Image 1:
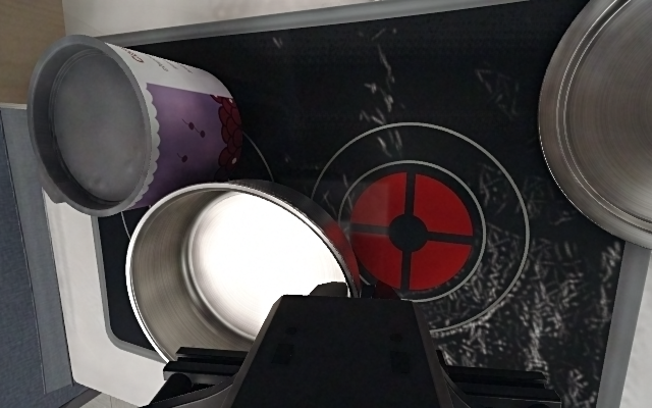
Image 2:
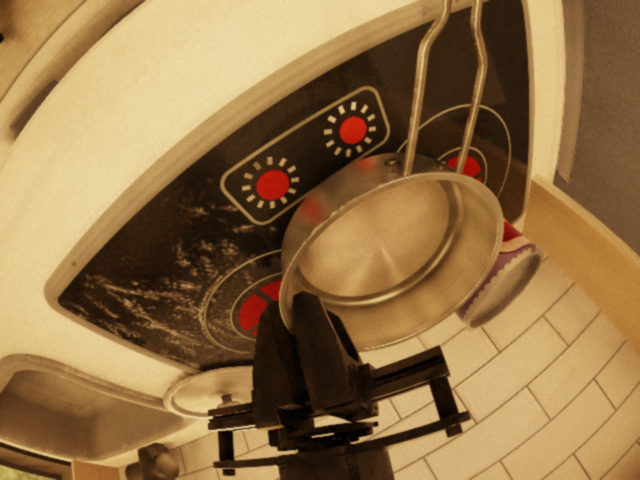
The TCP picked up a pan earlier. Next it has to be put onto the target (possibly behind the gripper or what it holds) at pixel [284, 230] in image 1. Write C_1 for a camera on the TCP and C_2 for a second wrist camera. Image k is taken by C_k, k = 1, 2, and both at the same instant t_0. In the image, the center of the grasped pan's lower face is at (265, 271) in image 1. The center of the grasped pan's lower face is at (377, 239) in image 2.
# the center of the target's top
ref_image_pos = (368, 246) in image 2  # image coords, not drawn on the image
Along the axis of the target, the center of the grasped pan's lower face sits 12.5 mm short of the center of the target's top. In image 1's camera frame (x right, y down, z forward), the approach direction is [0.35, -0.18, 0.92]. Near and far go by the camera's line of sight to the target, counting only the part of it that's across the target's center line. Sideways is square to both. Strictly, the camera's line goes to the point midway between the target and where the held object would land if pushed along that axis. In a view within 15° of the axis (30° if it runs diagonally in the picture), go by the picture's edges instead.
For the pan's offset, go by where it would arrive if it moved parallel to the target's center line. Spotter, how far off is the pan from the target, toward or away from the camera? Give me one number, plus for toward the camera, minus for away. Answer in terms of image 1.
-12.7 mm
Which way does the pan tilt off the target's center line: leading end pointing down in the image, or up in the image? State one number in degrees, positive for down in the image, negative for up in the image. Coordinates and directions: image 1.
-9
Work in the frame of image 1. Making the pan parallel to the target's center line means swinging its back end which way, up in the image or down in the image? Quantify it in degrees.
9° up
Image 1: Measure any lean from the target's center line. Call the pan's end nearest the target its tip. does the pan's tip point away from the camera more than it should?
yes
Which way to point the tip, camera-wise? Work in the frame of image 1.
Toward the camera.
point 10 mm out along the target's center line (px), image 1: (274, 236)
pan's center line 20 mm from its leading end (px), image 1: (245, 294)
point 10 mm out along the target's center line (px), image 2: (377, 258)
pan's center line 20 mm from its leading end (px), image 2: (395, 269)
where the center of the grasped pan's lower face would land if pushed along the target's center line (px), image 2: (364, 223)
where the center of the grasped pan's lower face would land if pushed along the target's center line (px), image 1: (278, 262)
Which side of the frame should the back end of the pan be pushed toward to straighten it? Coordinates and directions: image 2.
Right
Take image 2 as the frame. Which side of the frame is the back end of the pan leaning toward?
Left
